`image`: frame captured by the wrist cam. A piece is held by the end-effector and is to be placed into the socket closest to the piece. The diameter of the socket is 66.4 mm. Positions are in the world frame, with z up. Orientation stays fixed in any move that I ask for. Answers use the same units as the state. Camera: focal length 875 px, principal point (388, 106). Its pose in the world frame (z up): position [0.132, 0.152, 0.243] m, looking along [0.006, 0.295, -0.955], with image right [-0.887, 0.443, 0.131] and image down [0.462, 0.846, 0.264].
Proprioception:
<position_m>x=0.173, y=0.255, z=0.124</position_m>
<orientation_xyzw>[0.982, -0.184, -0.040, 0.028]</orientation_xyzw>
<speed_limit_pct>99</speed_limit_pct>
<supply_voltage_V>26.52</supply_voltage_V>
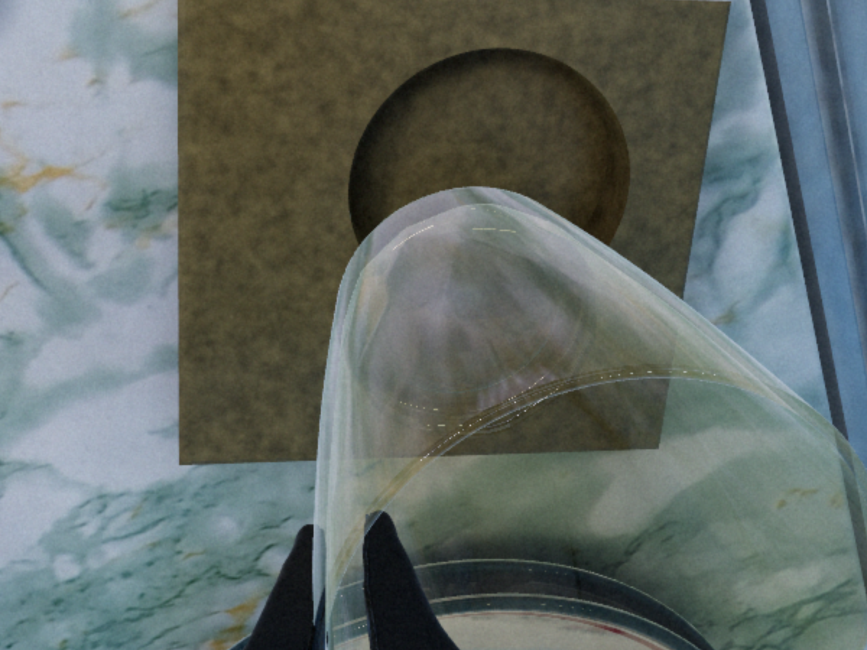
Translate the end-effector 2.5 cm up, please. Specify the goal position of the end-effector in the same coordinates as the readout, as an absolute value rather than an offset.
x=0.173, y=0.255, z=0.149
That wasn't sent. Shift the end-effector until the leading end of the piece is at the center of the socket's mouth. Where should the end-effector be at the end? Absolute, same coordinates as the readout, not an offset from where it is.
x=0.155, y=0.232, z=0.123
